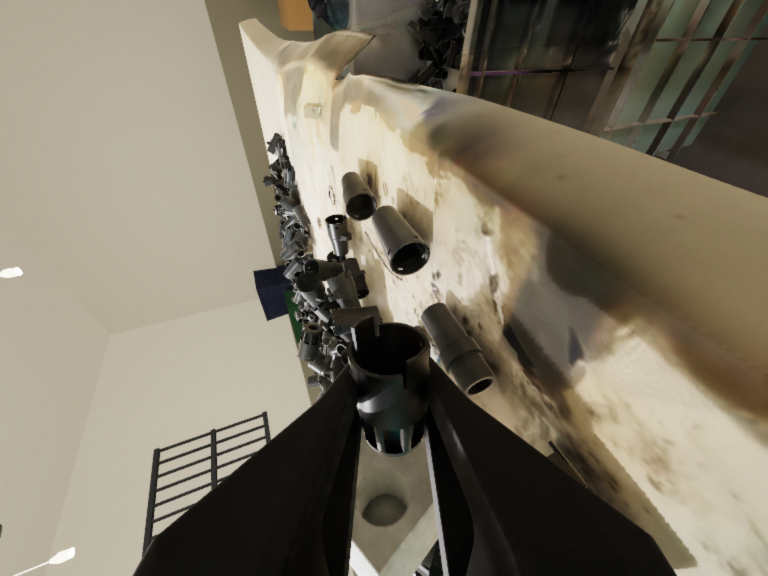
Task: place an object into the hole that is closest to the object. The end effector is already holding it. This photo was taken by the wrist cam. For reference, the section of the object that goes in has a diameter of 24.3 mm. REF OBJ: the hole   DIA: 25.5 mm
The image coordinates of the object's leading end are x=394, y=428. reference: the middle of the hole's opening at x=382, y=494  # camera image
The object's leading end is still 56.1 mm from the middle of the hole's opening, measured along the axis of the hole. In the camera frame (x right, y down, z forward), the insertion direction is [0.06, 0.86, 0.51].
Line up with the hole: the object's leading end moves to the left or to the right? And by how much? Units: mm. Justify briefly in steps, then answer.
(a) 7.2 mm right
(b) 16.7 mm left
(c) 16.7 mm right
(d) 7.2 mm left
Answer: Leading end at x=394, y=428, hole at x=382, y=494
Gap along the axis ≈ 56.1 mm
Pushed straight in, it lands at x=399, y=507
Its miss has a component of 15.7 px to the right
Scale that way ≈ 2.19 px/mm
Offset = 15.7 / 2.19 = 7.2 mm
So: d
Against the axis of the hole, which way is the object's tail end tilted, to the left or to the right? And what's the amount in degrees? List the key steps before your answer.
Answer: Leading end at x=394, y=428
30 mm back along its center line: x=390, y=367
If it were straight, that would be at x=389, y=367
The difference has a component of 0.5 px to the right
At about 3.23 px/mm, that's 0.5 / 3.23 = 0.2 mm
Its tail end leans asin(0.2 / 30) = 0° that way
So: 0°
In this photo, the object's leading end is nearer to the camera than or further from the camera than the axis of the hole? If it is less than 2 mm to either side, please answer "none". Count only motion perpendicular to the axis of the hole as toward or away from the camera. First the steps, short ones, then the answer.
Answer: Leading end at x=394, y=428, hole at x=382, y=494
Gap along the axis ≈ 56.1 mm
Pushed straight in, it lands at x=399, y=507
Its miss has a component of 14.6 px nearer to the camera
Scale that way ≈ 2.39 px/mm
Offset = 14.6 / 2.39 = 6.1 mm
So: Nearer
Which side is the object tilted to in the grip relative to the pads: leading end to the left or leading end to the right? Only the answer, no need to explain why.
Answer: Right
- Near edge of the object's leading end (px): x=397, y=458
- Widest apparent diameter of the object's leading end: 60 px
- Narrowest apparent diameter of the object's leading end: 54 px
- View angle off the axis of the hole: 26°
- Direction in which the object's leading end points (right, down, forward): [0.06, 0.86, 0.51]
